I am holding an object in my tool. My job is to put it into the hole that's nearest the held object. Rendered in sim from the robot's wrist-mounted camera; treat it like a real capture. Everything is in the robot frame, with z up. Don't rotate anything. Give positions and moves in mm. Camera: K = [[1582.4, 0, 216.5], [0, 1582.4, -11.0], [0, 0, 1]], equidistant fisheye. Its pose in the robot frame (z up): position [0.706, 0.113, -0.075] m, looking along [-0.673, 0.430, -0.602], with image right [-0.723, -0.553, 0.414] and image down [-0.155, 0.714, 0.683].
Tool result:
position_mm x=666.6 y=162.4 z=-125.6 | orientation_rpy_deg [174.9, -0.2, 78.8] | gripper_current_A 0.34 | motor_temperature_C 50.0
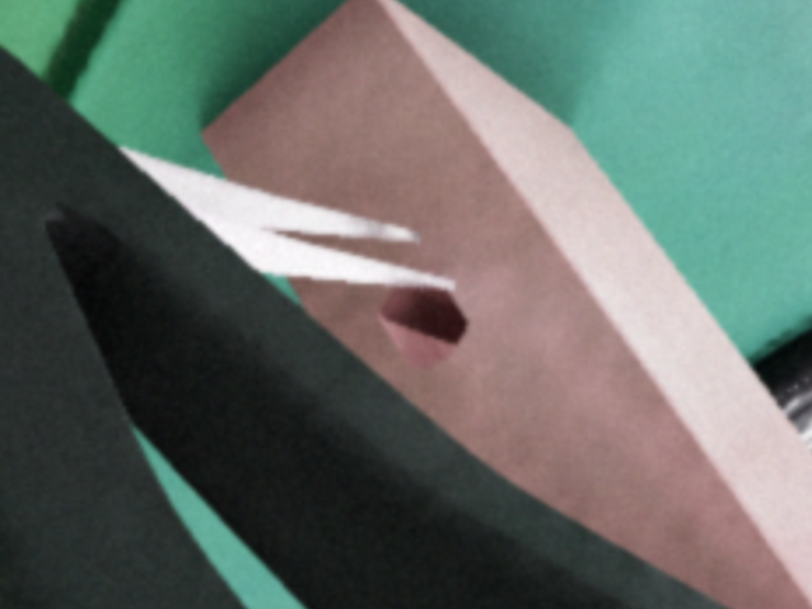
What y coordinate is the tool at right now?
162.4 mm

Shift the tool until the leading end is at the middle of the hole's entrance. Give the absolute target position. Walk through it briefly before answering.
Now at x=666.6 y=162.4 z=-125.6
Move by x=0.0 y=3.7 z=3.0
x: 666.6 + 0.0 = 666.6
y: 162.4 + 3.7 = 166.1
z: -125.6 + 3.0 = -122.6
Final answer: x=666.6 y=166.1 z=-122.6

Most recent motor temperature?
50.0 C
